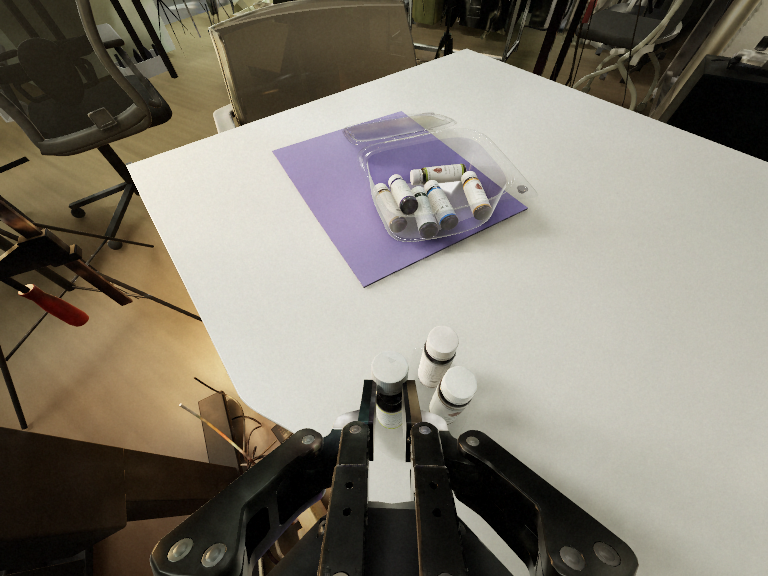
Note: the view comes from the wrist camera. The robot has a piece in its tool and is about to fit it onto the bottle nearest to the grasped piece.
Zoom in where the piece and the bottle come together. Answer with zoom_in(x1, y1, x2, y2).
zoom_in(350, 340, 450, 440)
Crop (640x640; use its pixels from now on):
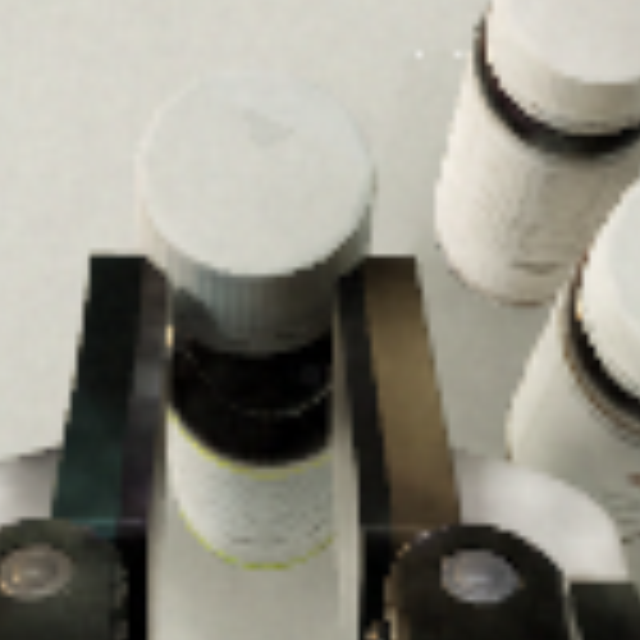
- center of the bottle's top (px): [268, 323]
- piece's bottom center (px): [251, 245]
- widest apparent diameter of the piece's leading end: 233 px
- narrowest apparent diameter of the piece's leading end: 211 px
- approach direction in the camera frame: [0.01, 0.57, 0.82]
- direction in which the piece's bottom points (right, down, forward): [-0.01, 0.72, 0.69]
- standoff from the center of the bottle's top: 0.0221 m
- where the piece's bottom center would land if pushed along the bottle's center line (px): [251, 315]
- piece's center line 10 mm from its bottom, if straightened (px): [252, 209]
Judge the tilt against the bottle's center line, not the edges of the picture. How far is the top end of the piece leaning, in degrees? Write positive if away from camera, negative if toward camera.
+11.4°
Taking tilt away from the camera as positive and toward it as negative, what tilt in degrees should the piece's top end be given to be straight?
-11.4°
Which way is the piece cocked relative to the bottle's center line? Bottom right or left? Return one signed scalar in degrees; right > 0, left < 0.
-1.1
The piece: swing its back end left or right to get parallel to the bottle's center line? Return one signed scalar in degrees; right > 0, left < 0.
-1.1
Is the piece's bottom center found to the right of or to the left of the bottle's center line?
left
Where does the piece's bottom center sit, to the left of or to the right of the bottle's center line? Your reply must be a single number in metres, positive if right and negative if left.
-0.0017
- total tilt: 11.4 degrees
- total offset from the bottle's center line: 0.0019 m
